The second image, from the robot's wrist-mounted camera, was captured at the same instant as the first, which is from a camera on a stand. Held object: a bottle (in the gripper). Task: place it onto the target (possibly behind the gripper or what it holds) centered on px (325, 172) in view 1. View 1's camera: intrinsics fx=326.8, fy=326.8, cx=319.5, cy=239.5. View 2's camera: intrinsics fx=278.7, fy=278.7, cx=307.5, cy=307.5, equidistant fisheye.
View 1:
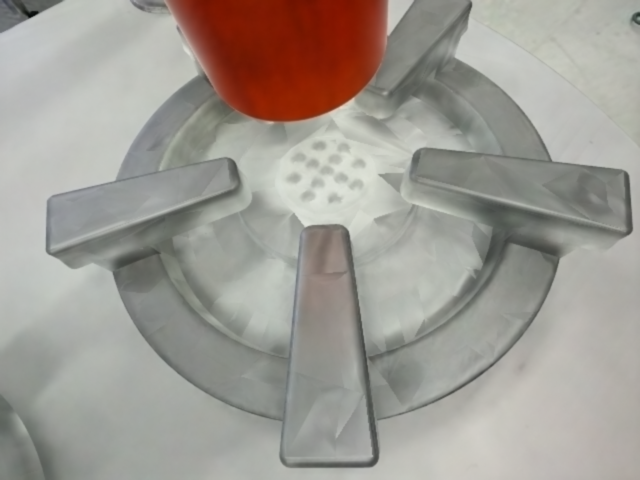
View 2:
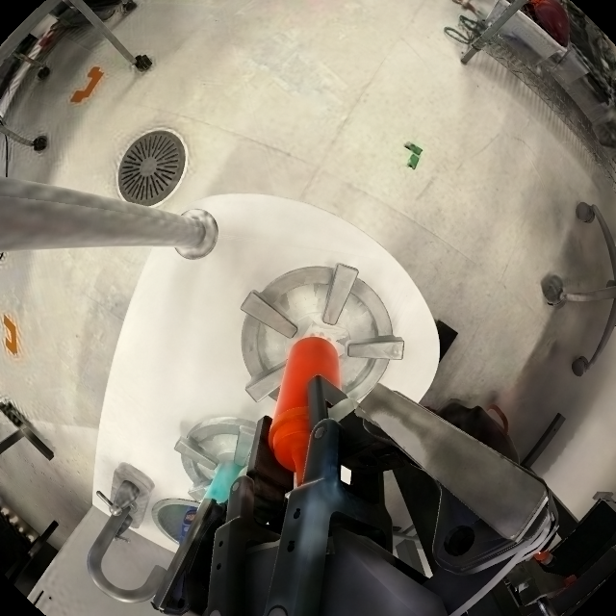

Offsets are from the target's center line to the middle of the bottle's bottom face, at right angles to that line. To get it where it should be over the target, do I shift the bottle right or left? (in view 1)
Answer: right
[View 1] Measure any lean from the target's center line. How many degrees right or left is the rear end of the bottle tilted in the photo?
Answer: 4.4° left.
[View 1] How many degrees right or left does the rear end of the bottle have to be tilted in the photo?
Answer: 4.4° right.
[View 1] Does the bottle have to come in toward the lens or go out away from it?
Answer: in
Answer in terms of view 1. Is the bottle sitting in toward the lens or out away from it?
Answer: out
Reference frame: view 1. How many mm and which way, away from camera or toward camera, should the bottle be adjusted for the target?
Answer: 4.2 mm toward the camera.
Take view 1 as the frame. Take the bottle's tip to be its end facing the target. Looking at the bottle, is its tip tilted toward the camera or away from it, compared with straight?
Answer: away
